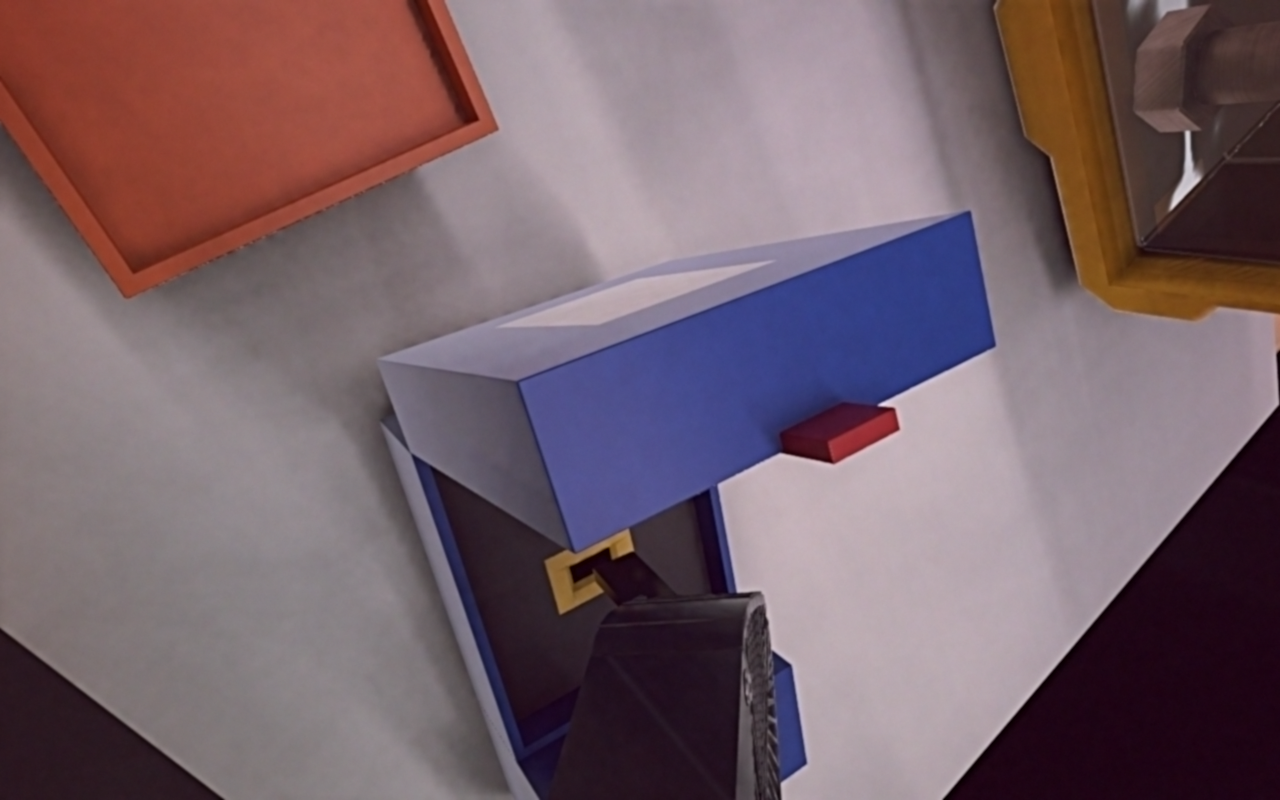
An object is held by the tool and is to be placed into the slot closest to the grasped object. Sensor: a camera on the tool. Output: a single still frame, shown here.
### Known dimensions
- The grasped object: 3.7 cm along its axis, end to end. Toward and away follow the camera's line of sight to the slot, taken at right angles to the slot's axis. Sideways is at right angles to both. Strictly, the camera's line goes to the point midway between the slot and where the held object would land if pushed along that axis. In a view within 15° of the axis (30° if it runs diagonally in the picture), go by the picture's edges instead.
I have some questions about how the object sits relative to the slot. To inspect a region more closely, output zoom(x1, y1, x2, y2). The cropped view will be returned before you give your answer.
zoom(530, 470, 680, 620)
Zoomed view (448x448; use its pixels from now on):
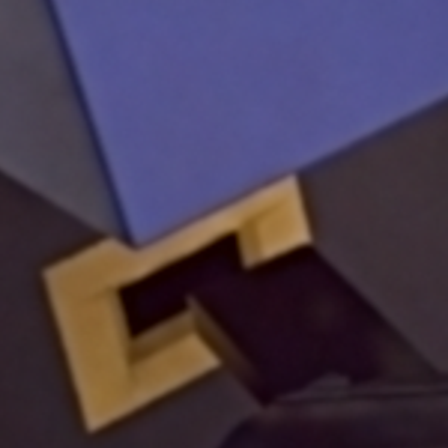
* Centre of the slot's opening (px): (191, 291)
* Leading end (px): (252, 288)
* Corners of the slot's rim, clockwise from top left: (111, 290), (250, 222), (267, 291), (130, 360)
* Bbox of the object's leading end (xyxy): [186, 240, 316, 336]
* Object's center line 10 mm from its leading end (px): (304, 341)
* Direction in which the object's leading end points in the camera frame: [-0.45, -0.25, 0.86]
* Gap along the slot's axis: 18 mm
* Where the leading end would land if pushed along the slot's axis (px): (156, 206)
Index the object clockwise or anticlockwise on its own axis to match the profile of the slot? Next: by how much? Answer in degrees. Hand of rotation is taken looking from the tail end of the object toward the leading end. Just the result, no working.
1° anticlockwise
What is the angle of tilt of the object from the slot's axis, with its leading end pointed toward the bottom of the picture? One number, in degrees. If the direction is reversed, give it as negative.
-3
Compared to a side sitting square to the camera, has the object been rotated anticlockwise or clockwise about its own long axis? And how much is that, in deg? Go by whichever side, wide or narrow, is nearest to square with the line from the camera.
27° clockwise
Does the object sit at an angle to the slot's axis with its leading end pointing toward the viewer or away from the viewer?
Away
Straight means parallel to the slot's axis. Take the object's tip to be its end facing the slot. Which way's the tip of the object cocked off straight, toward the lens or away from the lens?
Away
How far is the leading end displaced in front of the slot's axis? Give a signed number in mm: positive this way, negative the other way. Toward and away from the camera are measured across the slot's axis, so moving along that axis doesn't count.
9
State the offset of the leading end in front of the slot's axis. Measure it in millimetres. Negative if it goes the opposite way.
9
